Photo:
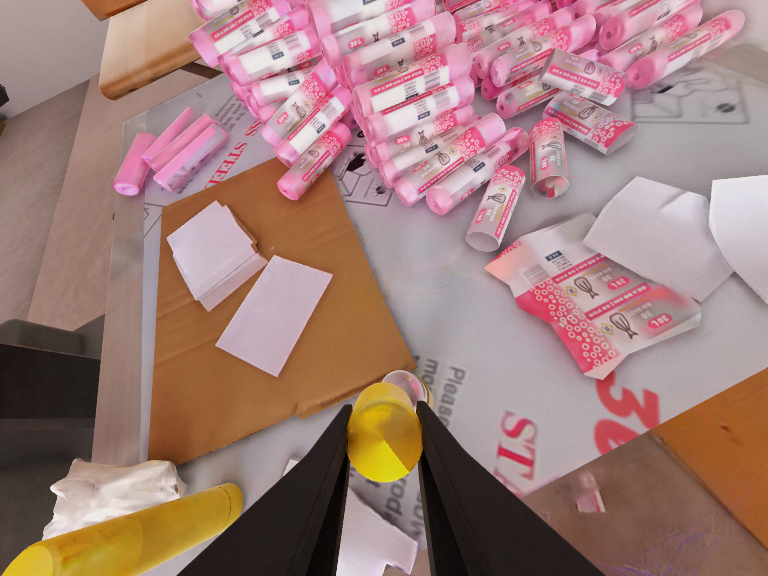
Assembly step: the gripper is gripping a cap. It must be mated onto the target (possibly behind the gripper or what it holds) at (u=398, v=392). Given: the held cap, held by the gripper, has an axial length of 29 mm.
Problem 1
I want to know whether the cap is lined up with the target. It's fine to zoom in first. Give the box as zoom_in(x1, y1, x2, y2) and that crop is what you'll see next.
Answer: zoom_in(310, 350, 440, 480)
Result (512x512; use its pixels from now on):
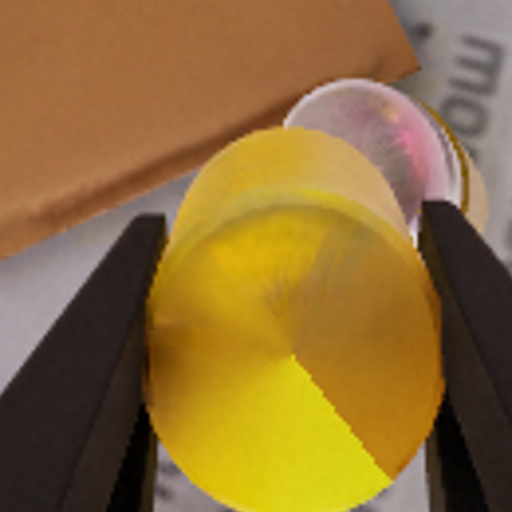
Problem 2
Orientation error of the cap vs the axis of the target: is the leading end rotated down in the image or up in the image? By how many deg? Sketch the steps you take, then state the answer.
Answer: Leading end at (289, 249)
20 mm back along its center line: (291, 315)
If it were straight, that would be at (245, 248)
The difference has a component of 67.7 px down in the image
At about 12.18 px/mm, that's 67.7 / 12.18 = 5.6 mm
Its tail end leans asin(5.6 / 20) = 16° that way, so its leading end points up in the image
Answer: 16 degrees up
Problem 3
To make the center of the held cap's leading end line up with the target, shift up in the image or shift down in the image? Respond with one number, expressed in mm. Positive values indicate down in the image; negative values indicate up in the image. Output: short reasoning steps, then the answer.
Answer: Leading end at (289, 249), target at (349, 165)
Gap along the axis ≈ 5.1 mm
Pushed straight on, it lands at (298, 250)
Its miss has a component of 84.1 px down in the image
Scale that way ≈ 9.44 px/mm
Offset = 84.1 / 9.44 = 8.9 mm
Answer: -8.9
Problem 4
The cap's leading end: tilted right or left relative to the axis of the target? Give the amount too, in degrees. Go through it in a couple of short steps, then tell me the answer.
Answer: Leading end at (289, 249)
20 mm back along its center line: (291, 315)
If it were straight, that would be at (245, 248)
The difference has a component of 44.0 px right
At about 10.62 px/mm, that's 44.0 / 10.62 = 4.1 mm
Its tail end leans asin(4.1 / 20) = 12° that way, so its leading end points left
Answer: 12 degrees left
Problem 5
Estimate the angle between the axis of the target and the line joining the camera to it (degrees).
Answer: 10
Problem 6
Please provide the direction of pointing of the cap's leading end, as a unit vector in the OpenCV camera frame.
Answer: [-0.01, 0.16, 0.99]
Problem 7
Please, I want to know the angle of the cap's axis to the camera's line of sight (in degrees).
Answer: 16
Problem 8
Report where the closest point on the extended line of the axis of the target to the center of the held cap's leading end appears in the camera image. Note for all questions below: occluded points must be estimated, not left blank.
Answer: (342, 162)
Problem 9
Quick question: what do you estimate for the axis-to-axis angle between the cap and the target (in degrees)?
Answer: 20
